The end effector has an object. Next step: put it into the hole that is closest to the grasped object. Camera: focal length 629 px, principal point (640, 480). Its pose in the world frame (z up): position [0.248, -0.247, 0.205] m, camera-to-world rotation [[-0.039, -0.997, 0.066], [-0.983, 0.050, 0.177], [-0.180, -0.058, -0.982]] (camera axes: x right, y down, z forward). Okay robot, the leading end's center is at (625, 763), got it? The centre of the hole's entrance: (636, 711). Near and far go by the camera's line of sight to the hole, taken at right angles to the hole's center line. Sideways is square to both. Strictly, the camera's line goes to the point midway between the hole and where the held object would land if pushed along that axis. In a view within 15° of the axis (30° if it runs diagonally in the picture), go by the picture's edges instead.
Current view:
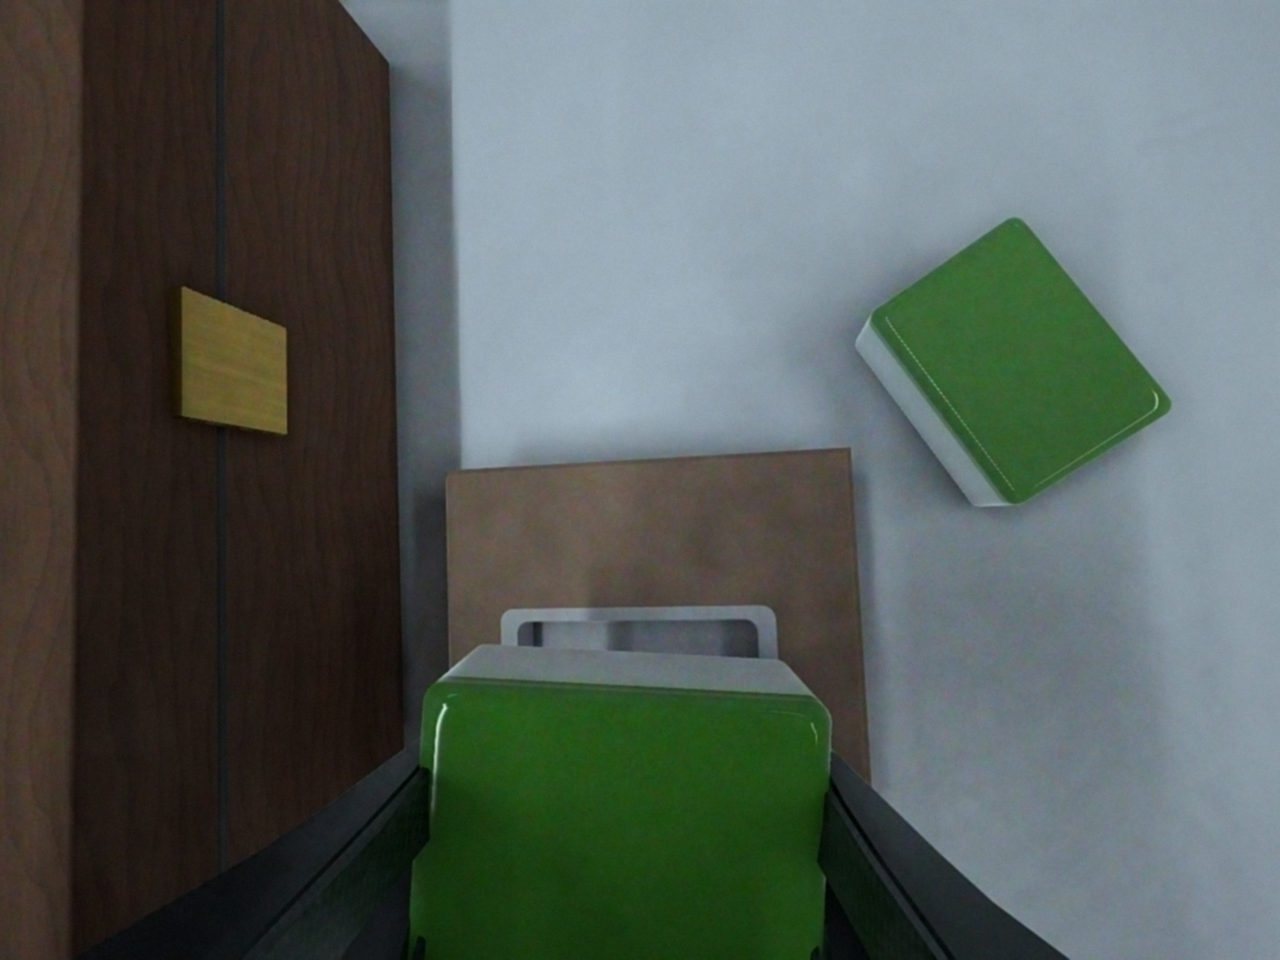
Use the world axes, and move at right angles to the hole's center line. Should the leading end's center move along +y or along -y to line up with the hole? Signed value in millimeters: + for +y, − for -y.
4.4
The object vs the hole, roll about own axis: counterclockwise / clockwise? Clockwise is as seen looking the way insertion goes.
Clockwise
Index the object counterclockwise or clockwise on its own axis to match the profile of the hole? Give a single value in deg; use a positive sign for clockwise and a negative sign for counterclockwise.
-5
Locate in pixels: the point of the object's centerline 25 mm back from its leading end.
(620, 844)
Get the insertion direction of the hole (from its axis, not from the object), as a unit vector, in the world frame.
[0.00, 0.00, -1.00]
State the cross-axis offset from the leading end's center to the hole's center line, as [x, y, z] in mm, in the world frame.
[-1.4, 4.4, 0.0]
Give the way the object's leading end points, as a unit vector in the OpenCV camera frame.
[0.00, 0.04, 1.00]
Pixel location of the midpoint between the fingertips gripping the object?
(625, 774)
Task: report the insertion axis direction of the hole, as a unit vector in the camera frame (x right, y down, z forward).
[0.18, 0.06, 0.98]
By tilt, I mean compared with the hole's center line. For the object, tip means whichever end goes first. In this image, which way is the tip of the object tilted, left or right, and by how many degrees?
Left, 9 degrees
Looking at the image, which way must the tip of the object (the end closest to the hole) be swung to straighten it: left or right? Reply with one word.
right
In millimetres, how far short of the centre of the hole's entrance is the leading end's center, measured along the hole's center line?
32.9 mm
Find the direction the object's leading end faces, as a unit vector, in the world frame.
[0.02, 0.18, -0.98]
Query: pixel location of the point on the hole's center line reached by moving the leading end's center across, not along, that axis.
(599, 771)
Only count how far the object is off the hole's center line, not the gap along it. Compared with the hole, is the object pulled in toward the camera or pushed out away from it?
Pulled in
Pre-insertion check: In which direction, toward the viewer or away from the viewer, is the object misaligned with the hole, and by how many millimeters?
Toward the viewer, 3.5 mm
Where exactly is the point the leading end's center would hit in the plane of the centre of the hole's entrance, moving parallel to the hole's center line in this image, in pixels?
(656, 704)
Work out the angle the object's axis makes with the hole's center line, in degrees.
10°
